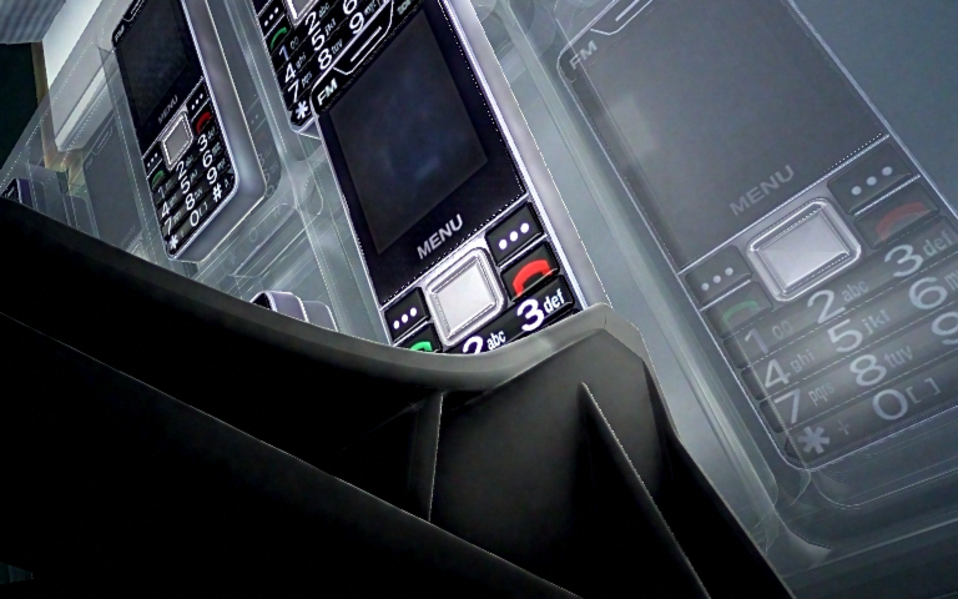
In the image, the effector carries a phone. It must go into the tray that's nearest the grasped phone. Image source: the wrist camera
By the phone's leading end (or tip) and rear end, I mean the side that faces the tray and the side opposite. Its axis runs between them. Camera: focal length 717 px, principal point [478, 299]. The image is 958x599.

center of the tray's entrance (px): [476, 325]
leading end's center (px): [476, 230]
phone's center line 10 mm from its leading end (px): [447, 224]
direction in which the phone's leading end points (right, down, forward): [0.65, 0.05, 0.76]
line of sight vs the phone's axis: 41°
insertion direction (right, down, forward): [0.63, 0.05, 0.78]
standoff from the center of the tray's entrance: 1.8 mm
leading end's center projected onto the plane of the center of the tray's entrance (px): [480, 231]
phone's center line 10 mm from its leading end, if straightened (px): [448, 225]
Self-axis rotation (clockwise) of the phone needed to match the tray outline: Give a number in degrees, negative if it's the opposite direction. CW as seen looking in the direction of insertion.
-1
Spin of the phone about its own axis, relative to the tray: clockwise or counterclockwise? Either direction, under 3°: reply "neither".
neither
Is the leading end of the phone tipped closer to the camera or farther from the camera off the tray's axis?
closer
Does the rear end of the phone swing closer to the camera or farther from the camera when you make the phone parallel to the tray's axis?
closer
